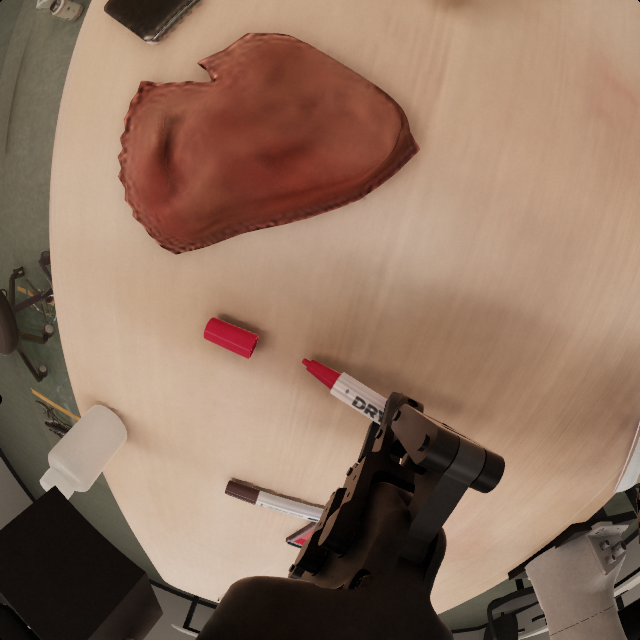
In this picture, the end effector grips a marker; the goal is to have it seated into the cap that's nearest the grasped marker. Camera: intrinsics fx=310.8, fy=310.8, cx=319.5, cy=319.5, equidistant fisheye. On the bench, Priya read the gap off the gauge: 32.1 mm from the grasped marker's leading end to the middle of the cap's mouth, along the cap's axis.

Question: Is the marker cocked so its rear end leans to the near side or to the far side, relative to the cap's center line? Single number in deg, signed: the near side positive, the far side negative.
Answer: 17.5
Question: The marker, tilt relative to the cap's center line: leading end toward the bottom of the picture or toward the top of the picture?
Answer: up
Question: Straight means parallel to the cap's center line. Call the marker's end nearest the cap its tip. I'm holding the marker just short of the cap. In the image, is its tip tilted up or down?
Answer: Up
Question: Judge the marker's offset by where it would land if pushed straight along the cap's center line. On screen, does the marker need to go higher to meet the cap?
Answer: No
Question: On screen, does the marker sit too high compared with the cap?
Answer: Yes
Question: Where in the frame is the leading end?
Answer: (303, 360)
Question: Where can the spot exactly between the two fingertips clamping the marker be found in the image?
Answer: (395, 421)
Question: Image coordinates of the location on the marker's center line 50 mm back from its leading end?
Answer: (370, 403)
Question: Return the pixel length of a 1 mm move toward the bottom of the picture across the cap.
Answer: 1.6
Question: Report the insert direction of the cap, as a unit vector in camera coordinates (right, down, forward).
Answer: [-0.92, -0.38, -0.05]
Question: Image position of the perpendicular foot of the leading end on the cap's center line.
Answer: (300, 366)
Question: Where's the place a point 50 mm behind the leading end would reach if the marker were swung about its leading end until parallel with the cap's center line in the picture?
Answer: (374, 388)
